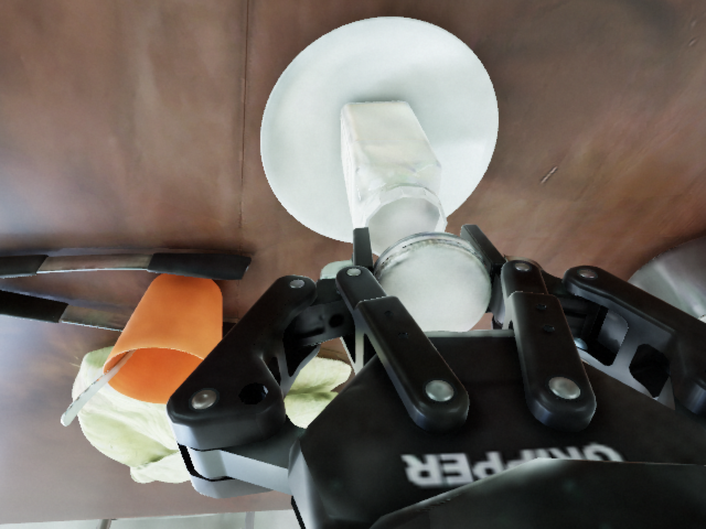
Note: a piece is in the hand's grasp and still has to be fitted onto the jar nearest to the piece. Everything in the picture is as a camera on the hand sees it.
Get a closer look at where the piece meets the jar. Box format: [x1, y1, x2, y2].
[270, 120, 510, 360]
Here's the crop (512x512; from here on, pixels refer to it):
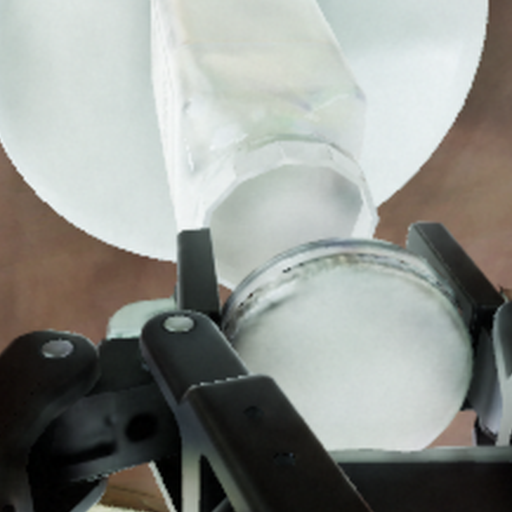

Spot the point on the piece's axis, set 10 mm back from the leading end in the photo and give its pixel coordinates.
[345, 381]

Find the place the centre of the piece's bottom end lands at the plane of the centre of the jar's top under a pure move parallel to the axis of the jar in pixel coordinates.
[292, 221]

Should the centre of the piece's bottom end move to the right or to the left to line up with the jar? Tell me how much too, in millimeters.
left, 2 mm

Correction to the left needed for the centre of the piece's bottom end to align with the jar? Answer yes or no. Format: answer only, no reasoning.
yes

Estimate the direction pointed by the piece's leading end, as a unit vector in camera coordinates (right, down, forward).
[-0.01, -0.48, 0.88]

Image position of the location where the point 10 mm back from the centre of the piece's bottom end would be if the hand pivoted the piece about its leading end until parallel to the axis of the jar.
[349, 393]

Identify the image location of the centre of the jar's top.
[288, 234]

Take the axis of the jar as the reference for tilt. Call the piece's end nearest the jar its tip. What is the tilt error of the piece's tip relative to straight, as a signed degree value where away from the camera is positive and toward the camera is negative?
+16°

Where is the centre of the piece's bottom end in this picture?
[335, 350]

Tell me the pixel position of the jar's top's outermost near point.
[264, 164]

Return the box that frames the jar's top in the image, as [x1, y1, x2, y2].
[198, 158, 376, 300]

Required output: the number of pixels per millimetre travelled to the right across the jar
4.8

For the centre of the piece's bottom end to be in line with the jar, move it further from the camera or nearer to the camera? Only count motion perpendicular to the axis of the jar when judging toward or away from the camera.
further

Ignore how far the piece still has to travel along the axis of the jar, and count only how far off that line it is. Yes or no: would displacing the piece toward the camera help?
No
